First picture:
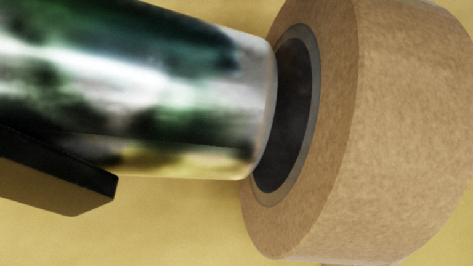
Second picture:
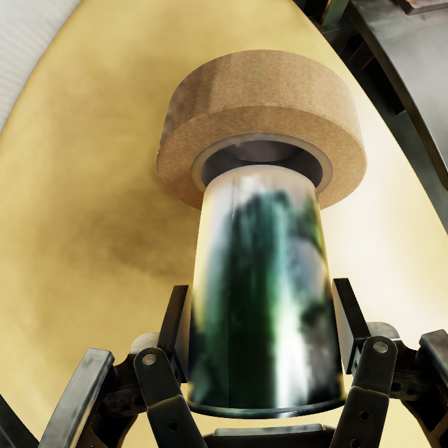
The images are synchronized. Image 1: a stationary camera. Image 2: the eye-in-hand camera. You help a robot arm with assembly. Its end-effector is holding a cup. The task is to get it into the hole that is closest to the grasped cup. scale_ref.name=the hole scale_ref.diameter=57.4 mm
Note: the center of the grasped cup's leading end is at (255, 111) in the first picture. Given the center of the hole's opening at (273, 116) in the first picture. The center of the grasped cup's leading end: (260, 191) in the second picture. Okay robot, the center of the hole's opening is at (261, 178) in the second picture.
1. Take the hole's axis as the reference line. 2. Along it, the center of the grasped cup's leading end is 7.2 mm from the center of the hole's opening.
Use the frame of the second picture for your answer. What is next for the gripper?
It's lined up and straight, so push it straight in.
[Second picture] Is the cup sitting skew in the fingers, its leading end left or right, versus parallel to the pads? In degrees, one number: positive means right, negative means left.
1
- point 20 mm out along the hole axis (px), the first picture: (221, 106)
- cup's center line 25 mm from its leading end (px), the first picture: (187, 100)
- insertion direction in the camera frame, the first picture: [0.96, 0.16, 0.22]
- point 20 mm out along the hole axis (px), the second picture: (261, 216)
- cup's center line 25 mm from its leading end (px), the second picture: (261, 242)
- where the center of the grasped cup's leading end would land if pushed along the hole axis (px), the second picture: (260, 177)
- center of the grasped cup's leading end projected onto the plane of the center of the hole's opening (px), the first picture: (273, 115)
